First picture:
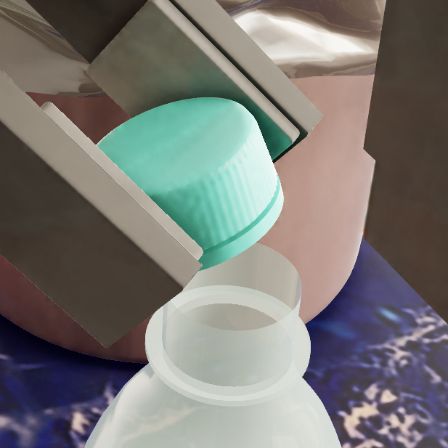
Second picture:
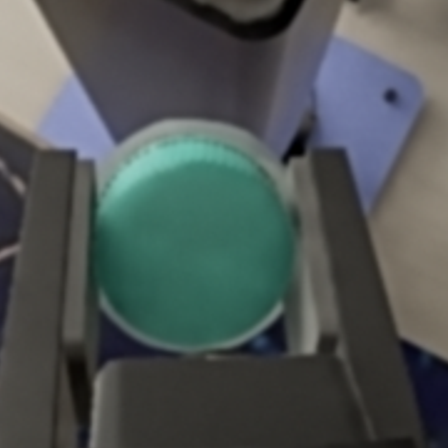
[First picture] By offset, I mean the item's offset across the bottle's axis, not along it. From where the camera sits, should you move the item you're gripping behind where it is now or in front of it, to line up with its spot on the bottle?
In front
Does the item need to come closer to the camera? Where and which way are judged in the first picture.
Yes.
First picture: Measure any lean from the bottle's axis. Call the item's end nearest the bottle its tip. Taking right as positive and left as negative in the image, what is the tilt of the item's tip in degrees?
21°
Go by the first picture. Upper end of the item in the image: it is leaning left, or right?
left
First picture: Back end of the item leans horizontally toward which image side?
Left
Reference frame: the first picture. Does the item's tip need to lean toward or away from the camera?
It needs to lean away from the camera.
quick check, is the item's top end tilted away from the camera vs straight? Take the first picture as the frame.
yes
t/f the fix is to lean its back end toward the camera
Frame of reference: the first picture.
true
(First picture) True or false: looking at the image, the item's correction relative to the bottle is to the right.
True
